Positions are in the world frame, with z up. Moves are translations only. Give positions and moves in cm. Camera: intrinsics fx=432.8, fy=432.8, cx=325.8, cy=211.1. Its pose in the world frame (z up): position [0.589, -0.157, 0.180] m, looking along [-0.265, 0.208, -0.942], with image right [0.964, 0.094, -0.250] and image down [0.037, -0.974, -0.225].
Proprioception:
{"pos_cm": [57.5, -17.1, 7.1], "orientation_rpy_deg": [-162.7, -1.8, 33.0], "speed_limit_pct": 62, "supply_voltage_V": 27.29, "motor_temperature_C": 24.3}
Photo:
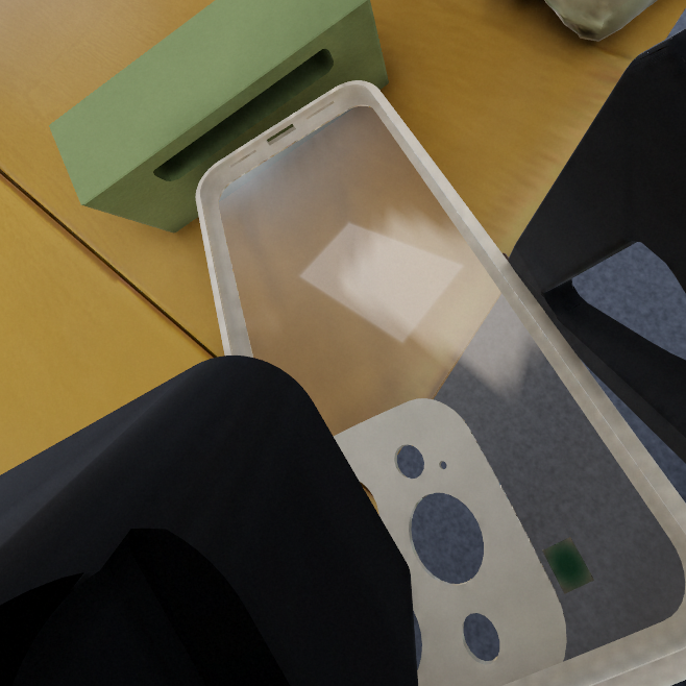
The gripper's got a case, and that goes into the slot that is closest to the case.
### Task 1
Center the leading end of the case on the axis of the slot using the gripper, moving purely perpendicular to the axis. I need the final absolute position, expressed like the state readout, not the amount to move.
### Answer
[56.8, -17.6, 7.3]
